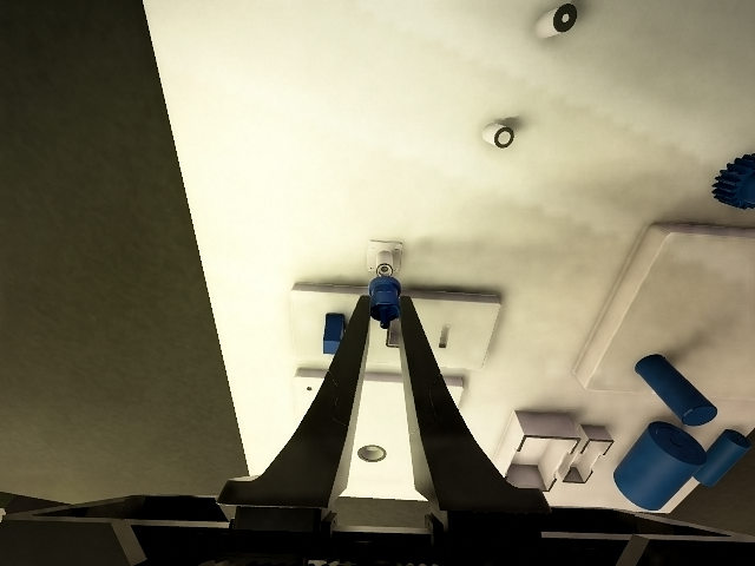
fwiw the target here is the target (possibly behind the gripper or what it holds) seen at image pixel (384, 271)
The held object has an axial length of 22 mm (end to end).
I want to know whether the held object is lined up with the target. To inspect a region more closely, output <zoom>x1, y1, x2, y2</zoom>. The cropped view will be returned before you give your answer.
<zoom>320, 240, 440, 360</zoom>
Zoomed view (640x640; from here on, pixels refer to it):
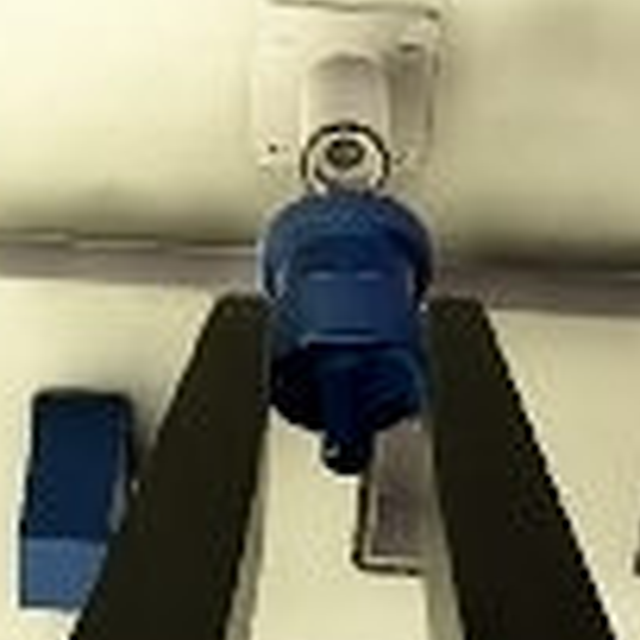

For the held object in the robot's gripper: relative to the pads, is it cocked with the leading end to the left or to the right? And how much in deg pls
Left, 1 degree

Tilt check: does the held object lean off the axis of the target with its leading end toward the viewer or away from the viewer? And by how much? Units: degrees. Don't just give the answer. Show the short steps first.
If it were straight, the held object would be seen about 31° from end-on
It's seen about 47° from end-on
Its rear end leans 47 - 31 = 16° away from the viewer, so its leading end points toward the viewer
=> Toward, 16 degrees

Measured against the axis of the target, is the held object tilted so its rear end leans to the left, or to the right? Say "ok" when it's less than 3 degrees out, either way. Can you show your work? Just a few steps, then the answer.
Leading end at (345, 247)
20 mm back along its center line: (346, 443)
If it were straight, that would be at (346, 389)
The difference has a component of 0.5 px to the left
At about 13.48 px/mm, that's 0.5 / 13.48 = 0.0 mm
Its rear end leans asin(0.0 / 20) = 0° that way
=> ok

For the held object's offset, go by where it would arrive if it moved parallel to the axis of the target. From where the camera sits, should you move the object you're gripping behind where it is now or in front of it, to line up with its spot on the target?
Behind

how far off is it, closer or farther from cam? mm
closer, 2.2 mm

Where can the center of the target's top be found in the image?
(344, 165)

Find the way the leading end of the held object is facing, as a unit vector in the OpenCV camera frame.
[0.01, -0.72, 0.69]

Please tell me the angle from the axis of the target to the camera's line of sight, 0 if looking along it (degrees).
28 degrees

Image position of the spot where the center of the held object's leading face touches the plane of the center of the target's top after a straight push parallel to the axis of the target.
(345, 143)
